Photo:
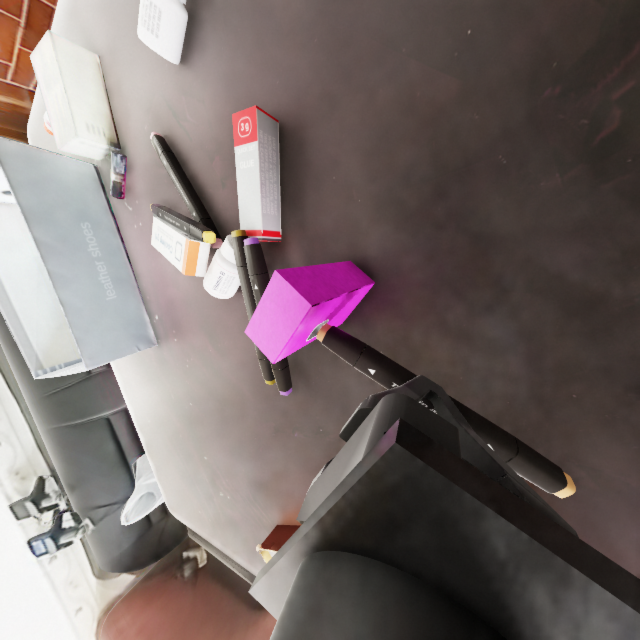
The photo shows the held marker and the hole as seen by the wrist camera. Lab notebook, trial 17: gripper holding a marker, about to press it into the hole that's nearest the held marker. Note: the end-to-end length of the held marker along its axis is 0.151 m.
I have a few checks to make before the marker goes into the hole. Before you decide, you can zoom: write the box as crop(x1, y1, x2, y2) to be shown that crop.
crop(280, 290, 380, 390)
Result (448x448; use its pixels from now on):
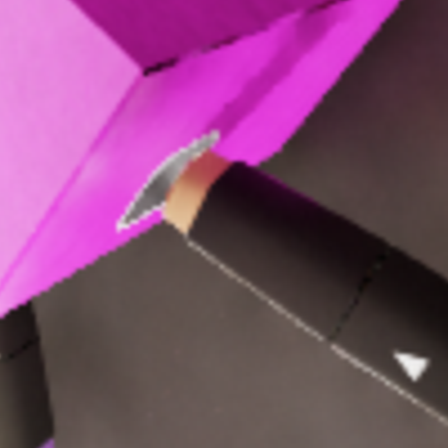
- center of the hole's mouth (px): [168, 180]
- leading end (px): [182, 180]
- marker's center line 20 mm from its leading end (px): [298, 254]
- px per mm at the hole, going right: 6.7
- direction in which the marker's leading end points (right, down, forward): [-0.82, -0.52, 0.23]
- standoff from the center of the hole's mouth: 1.8 mm
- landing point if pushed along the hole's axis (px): [174, 171]
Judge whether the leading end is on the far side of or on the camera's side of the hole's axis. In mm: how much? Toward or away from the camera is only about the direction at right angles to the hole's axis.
Hard to tell from this view: probably between 4.0 mm to the camera's side and 10.0 mm to the far side. I'd look again from closer, or from another side.
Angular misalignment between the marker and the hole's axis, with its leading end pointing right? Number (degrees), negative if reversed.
-12
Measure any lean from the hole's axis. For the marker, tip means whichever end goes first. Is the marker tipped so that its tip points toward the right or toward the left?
Its tip points toward the left.
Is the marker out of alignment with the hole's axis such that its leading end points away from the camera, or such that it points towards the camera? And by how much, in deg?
0 degrees
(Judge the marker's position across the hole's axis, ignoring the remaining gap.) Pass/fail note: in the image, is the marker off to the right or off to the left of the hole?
Off to the right
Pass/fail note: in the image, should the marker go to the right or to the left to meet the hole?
To the left
